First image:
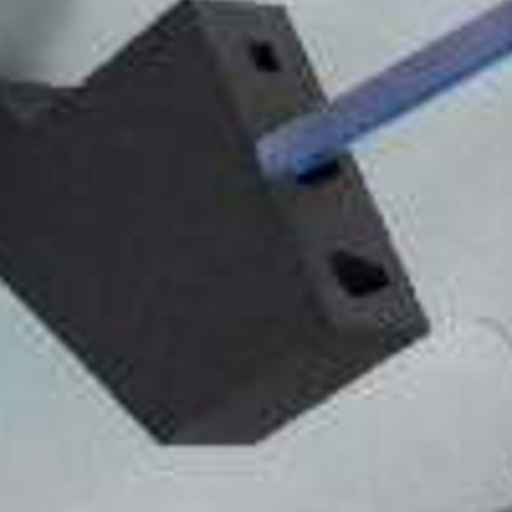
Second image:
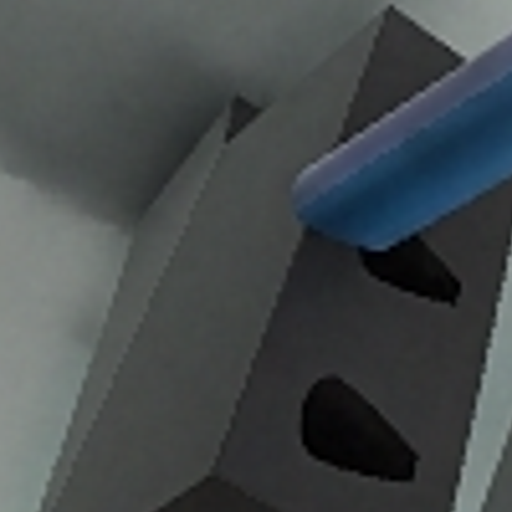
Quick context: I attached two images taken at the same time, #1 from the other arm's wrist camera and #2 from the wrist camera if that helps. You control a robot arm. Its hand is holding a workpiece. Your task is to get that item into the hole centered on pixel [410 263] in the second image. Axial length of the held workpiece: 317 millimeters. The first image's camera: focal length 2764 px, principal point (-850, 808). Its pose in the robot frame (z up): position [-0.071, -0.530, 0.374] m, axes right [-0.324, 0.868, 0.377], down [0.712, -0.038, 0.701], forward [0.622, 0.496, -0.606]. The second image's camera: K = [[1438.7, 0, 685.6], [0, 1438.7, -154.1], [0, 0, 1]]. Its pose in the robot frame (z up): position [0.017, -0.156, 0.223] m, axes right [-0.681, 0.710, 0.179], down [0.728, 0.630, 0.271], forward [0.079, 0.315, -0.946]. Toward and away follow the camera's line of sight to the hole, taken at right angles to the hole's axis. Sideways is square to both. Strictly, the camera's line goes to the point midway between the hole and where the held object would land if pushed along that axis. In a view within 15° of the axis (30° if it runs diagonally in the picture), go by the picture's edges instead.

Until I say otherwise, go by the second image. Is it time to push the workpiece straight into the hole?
Not yet. Swing the workpiece's tail end 4 degrees toward the top of the picture and 6 degrees to the far side, pivoting on its leading end. Move the workpiece 1.0 cm toward the bottom of the picture and 0.7 cm to the far side. Then push it straight in.
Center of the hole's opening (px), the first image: (311, 164)
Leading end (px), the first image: (282, 161)
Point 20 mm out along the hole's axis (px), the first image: (400, 98)
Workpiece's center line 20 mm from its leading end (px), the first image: (377, 107)
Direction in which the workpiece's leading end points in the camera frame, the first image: [-0.48, 0.27, 0.83]
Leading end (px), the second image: (340, 213)
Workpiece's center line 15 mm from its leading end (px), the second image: (416, 165)
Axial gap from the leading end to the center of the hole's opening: 0.2 cm
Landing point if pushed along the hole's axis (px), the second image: (328, 222)
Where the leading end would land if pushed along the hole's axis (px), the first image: (272, 168)
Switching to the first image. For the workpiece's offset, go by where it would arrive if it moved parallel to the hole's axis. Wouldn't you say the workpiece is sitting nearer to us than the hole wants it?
Yes
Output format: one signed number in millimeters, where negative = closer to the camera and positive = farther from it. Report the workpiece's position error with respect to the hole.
-11
